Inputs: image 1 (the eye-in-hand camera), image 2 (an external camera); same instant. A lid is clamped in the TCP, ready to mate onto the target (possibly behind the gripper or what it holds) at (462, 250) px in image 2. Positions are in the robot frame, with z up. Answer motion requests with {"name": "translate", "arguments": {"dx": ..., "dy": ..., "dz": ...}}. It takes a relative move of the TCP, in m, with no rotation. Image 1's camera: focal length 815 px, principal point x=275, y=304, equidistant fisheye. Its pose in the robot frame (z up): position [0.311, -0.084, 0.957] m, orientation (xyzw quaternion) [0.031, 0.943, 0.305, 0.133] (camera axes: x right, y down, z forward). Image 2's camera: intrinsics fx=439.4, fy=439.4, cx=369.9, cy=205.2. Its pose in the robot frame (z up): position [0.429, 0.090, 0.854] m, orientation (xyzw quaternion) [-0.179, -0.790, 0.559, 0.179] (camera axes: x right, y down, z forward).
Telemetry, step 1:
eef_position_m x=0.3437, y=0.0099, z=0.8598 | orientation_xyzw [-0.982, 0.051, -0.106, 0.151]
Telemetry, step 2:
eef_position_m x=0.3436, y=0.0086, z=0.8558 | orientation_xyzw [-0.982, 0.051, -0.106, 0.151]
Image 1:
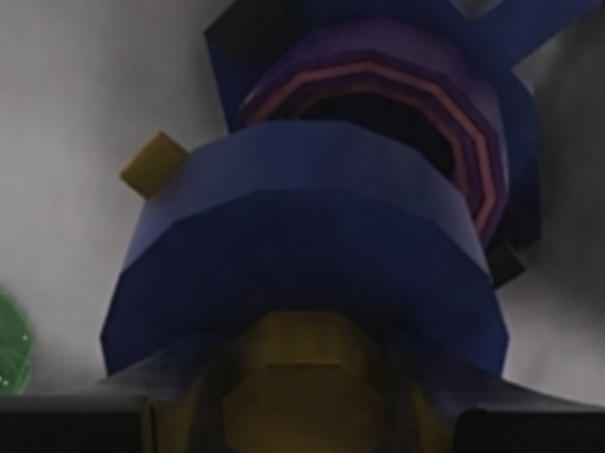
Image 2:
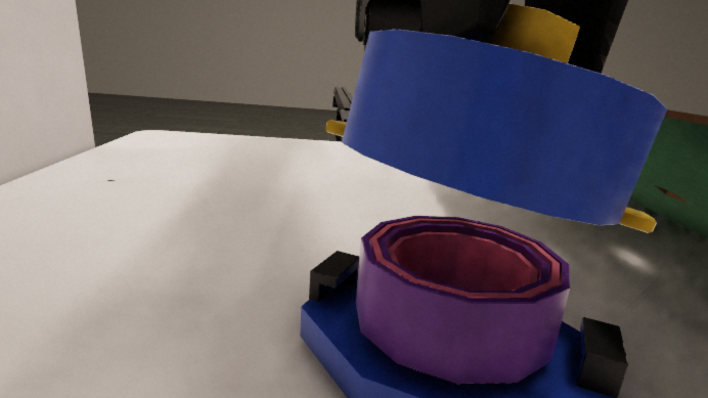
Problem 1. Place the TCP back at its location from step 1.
{"name": "translate", "arguments": {"dx": 0.0001, "dy": 0.0013, "dz": 0.0040}}
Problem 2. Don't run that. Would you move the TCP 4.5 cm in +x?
{"name": "translate", "arguments": {"dx": 0.0450, "dy": 0.0000, "dz": 0.0000}}
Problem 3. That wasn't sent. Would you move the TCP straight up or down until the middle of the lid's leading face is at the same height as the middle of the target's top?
{"name": "translate", "arguments": {"dx": 0.0000, "dy": 0.0000, "dz": -0.0262}}
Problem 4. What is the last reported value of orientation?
[-0.982, 0.051, -0.106, 0.151]
